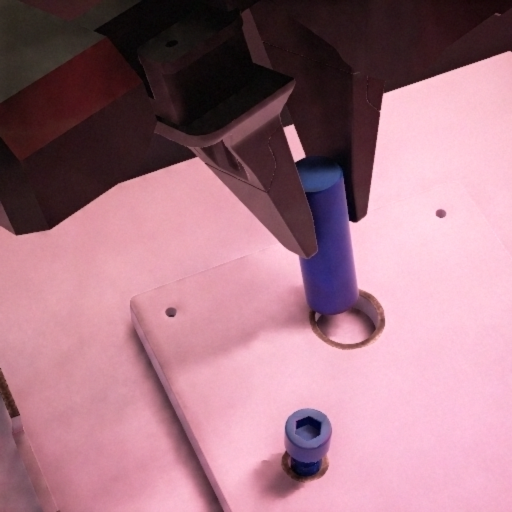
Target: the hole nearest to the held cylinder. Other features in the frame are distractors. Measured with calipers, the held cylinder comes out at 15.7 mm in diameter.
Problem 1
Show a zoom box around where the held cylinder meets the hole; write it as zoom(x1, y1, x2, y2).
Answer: zoom(200, 80, 470, 350)
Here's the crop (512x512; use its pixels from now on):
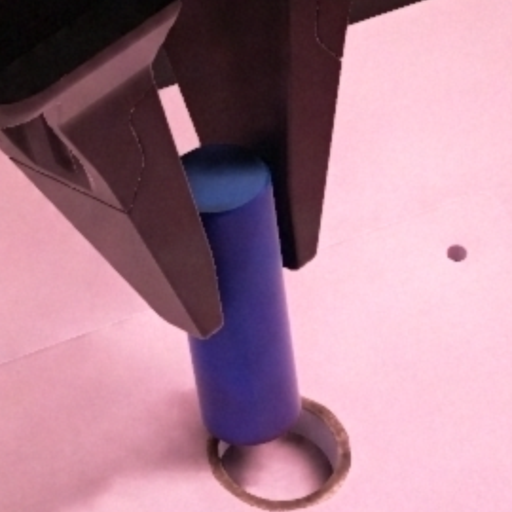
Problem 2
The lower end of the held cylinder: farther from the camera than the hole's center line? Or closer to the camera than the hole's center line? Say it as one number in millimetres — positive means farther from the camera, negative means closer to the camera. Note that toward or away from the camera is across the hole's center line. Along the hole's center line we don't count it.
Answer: 5
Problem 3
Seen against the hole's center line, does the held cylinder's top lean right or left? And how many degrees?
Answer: 10 degrees left
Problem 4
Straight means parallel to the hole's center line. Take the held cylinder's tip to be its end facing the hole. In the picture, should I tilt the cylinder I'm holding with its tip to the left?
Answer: Yes
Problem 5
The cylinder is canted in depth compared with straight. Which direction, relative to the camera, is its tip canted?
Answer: Toward the camera
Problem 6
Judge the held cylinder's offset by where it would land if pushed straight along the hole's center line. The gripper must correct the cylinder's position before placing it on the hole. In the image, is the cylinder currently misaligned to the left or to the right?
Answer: To the left
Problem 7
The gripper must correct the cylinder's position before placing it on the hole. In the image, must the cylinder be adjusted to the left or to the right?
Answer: To the right
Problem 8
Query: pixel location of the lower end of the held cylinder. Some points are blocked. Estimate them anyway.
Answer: (251, 410)
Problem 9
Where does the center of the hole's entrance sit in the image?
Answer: (278, 450)
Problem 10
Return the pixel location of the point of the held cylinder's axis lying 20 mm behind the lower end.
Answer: (237, 320)
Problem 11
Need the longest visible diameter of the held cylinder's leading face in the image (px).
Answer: 101
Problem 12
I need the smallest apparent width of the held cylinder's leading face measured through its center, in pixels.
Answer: 73
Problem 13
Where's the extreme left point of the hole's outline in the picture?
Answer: (218, 443)
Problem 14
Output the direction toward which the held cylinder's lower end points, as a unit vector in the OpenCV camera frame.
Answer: [0.14, 0.70, 0.70]
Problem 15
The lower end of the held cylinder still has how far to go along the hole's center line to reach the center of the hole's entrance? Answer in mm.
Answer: 3 mm
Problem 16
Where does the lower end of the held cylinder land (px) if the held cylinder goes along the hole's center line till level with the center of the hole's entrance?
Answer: (249, 422)
